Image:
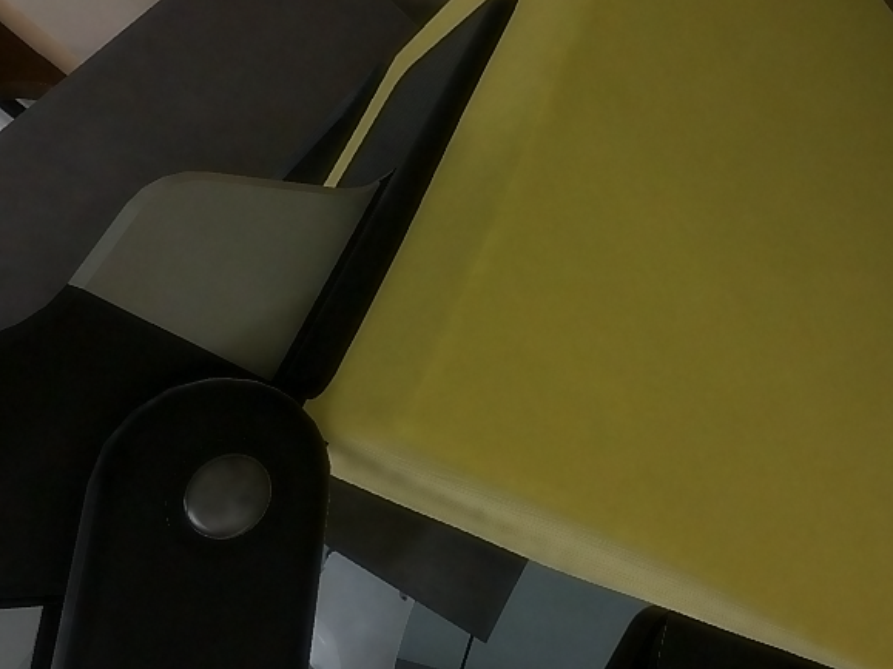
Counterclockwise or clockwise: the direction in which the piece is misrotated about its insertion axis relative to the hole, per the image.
counterclockwise

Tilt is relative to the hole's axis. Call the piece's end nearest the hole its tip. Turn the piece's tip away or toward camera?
away

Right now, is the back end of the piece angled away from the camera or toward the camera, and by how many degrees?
Away from the camera, 5.3 degrees

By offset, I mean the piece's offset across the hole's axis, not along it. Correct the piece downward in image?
No

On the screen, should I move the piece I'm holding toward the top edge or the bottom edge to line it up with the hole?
top
